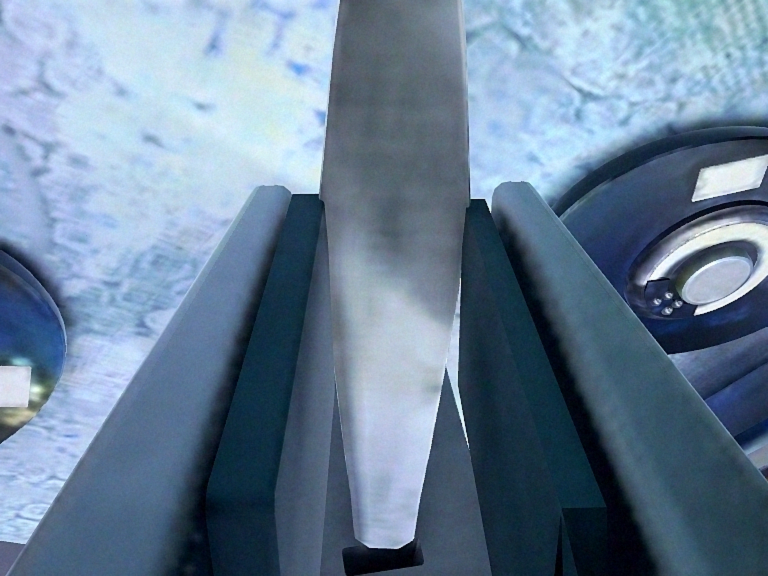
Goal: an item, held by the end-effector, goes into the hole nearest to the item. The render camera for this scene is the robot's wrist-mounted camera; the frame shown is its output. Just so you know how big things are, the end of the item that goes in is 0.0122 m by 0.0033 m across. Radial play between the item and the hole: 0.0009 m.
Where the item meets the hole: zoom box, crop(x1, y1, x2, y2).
crop(270, 366, 480, 576)
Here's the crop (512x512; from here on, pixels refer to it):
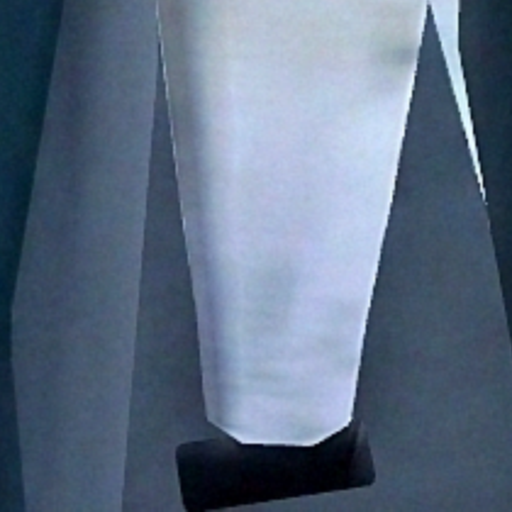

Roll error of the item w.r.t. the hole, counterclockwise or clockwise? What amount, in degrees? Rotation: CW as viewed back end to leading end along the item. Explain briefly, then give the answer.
Across its leading end, its midline runs from x=222, y=425 to x=334, y=428
Matched to the hole, that would run from x=222, y=436 to x=332, y=417
So it's rolled about 12° clockwise
Answer: 12° clockwise

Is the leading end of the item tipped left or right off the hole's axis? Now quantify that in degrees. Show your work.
Leading end at x=278, y=427
30 mm back along its center line: x=285, y=197
If it were straight, that would be at x=314, y=205
The difference has a component of 30.6 px left
At about 18.19 px/mm, that's 30.6 / 18.19 = 1.7 mm
Its back end leans asin(1.7 / 30) = 3° that way, so its leading end points right
Answer: 3° right

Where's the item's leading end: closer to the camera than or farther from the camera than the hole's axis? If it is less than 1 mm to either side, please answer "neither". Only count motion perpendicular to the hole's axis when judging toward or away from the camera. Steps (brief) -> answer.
Leading end at x=278, y=427, hole at x=275, y=464
Gap along the axis ≈ 10.4 mm
Pushed straight in, it lands at x=268, y=486
Its miss has a component of 23.2 px closer to the camera
Scale that way ≈ 13.79 px/mm
Offset = 23.2 / 13.79 = 1.7 mm
Answer: Closer

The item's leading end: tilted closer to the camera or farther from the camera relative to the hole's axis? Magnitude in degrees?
0°

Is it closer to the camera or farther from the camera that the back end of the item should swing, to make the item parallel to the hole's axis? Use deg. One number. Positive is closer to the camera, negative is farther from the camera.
0
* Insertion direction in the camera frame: [-0.07, 0.65, 0.76]
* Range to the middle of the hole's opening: 14.6 cm
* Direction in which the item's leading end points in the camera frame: [-0.01, 0.66, 0.75]
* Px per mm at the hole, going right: 14.0
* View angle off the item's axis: 24°
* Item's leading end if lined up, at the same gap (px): x=285, y=404
